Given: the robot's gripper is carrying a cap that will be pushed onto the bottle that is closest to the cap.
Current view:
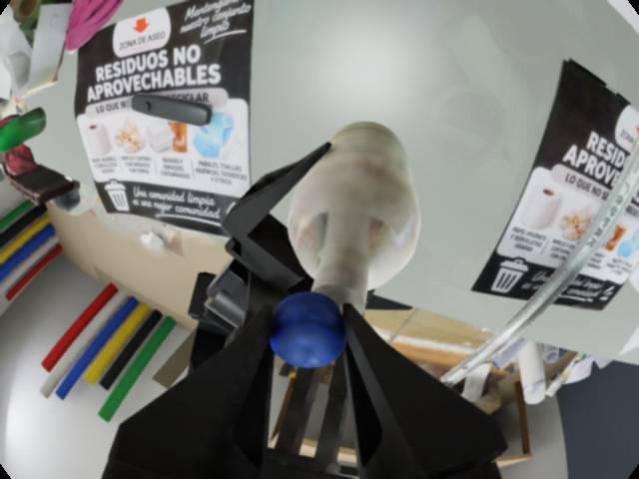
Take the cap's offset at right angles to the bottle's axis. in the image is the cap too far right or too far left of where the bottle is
too far left
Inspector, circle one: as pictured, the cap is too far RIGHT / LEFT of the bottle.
Left
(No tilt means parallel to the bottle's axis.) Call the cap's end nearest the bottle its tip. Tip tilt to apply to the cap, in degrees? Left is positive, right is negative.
-11°
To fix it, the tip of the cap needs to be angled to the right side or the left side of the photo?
It needs to be angled to the right side.
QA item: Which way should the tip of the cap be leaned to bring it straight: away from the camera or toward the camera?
The tip should be leaned 20° toward the camera.
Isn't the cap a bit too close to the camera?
No
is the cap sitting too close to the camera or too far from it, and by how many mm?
too far from the camera, 4.1 mm
